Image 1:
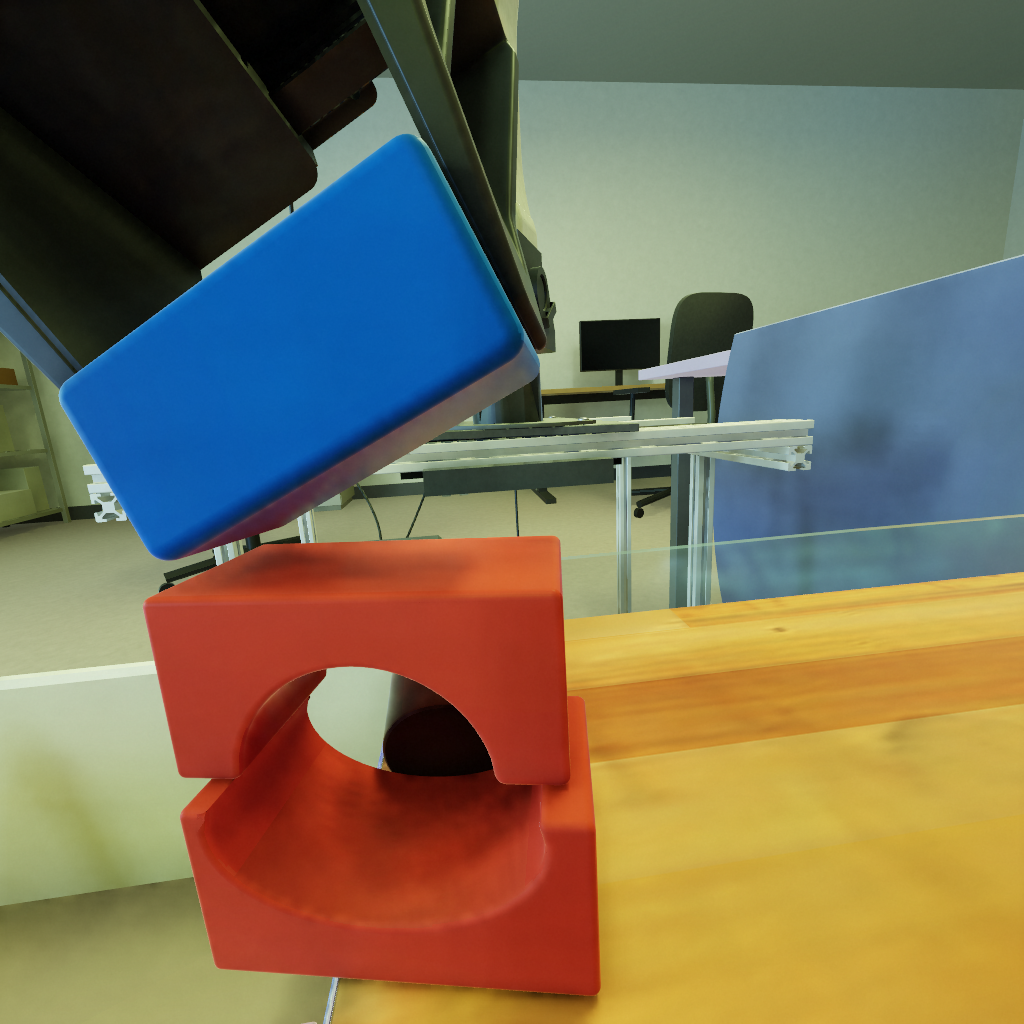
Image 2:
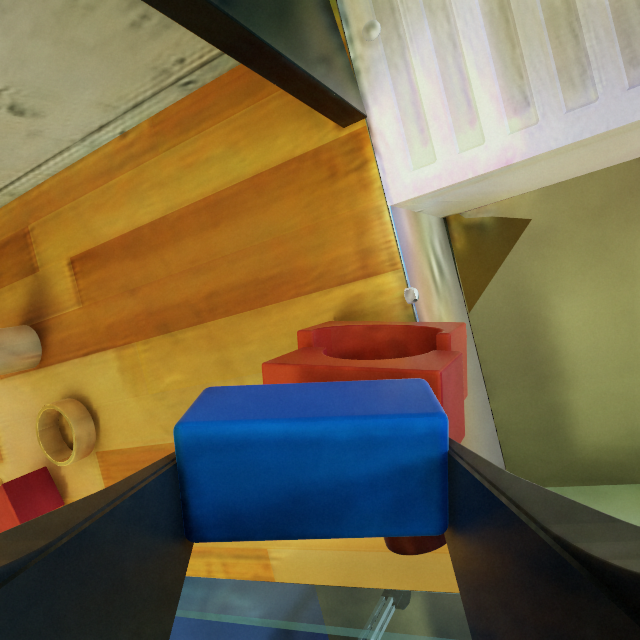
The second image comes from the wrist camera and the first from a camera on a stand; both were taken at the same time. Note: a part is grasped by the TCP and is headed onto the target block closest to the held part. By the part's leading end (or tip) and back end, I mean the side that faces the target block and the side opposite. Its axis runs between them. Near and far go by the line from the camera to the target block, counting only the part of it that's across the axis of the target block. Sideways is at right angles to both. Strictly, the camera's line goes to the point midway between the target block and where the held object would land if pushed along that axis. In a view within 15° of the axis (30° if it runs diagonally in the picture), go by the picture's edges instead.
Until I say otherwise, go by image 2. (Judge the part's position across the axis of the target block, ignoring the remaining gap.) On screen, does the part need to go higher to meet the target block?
No

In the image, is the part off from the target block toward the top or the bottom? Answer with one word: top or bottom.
top

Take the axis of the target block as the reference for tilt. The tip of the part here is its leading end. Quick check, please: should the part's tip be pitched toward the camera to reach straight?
Yes

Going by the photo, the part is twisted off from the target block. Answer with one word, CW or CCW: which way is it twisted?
CW

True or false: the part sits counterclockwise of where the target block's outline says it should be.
False.

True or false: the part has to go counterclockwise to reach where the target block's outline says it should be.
True.

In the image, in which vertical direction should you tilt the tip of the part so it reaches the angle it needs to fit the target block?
Down

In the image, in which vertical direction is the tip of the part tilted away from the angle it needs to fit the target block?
Up

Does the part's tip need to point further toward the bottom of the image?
Yes
